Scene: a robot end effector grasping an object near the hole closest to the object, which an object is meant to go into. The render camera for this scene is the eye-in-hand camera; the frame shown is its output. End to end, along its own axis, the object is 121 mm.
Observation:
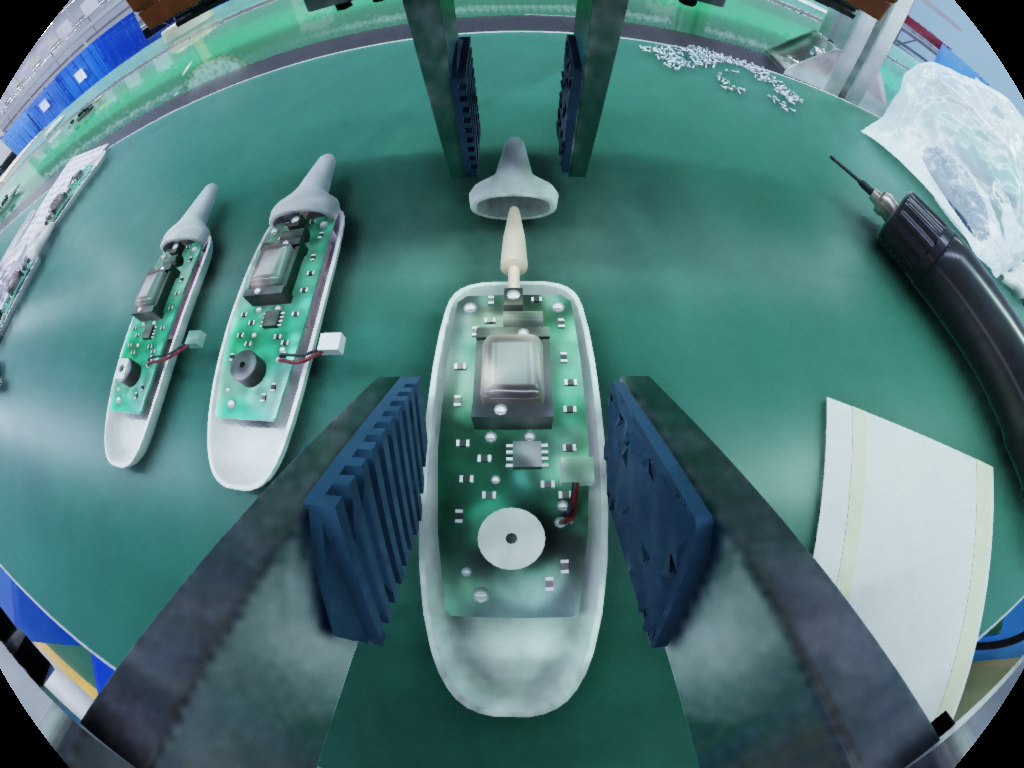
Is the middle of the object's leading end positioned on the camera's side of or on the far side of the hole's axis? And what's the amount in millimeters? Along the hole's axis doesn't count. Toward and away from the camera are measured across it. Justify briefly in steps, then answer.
Leading end at [514, 209], hole at [513, 207]
Gap along the axis ≈ 3.5 mm
Pushed straight in, it lands at [514, 201]
Its miss has a component of 5.4 px towards the camera
Scale that way ≈ 2.35 px/mm
Offset = 5.4 / 2.35 = 2.3 mm
So: 2.3 mm to the camera's side

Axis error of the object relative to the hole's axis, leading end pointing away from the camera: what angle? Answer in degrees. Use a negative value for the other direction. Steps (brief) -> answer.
If it were straight, the object would be seen about 45° from end-on
It's seen about 36° from end-on
Its rear end leans 45 - 36 = 9° towards the camera, so its leading end points away from the camera
So: +9

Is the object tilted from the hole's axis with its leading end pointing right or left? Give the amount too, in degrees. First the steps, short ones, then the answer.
Leading end at [514, 209]
50 mm back along its center line: [513, 353]
If it were straight, that would be at [511, 369]
The difference has a component of 1.5 px right
At about 4.57 px/mm, that's 1.5 / 4.57 = 0.3 mm
Its rear end leans asin(0.3 / 50) = 0° that way
So: 0 degrees

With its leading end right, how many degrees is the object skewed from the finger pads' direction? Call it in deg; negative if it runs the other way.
0

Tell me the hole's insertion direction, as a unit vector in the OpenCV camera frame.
[0.01, -0.94, 0.35]

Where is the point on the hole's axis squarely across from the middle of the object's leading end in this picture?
[513, 215]
